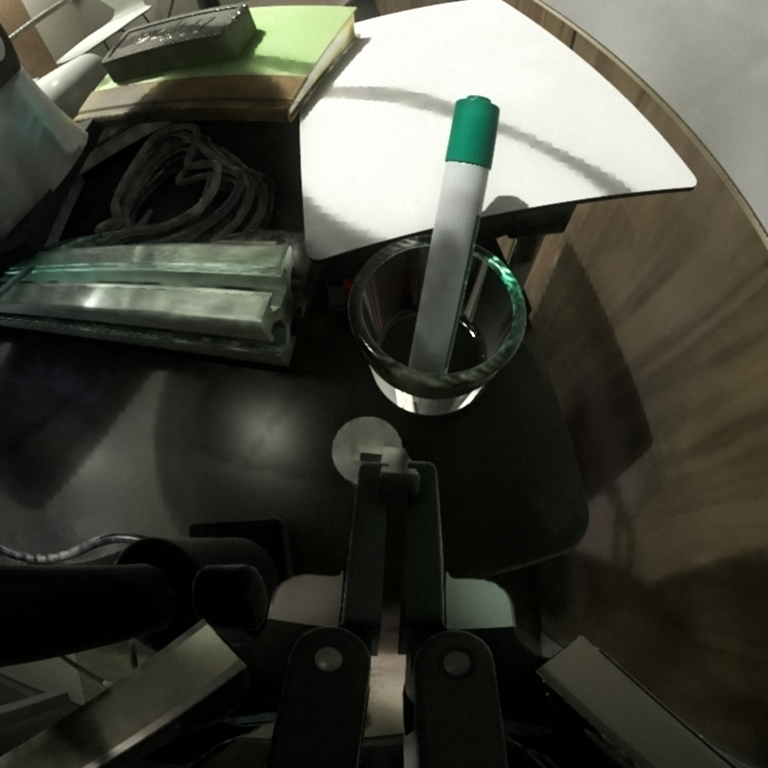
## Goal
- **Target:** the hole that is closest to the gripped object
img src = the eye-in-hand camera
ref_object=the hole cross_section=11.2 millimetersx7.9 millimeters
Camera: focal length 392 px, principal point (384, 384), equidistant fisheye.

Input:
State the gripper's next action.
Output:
Swing the gripped object's rear end 2° to the left and 16° toward the top of the picture, pivoting on its leading end. Shift the gripped object 9.3 mm to the left and 1.9 mm toward the top of the picture. Then guide it straight in.
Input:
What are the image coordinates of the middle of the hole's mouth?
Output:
(366, 450)
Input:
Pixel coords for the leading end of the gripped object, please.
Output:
(393, 453)
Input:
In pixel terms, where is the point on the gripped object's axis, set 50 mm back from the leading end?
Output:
(398, 477)
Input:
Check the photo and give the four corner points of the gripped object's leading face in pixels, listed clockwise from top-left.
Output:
(382, 446), (405, 448), (404, 460), (381, 458)
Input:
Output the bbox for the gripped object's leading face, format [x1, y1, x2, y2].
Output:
[381, 446, 405, 460]
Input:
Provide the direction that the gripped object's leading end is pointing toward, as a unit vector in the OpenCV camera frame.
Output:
[0.00, 0.08, 1.00]
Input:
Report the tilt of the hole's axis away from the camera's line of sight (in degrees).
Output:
12°
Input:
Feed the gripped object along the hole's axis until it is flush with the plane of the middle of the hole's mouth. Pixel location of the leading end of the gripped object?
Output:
(393, 455)
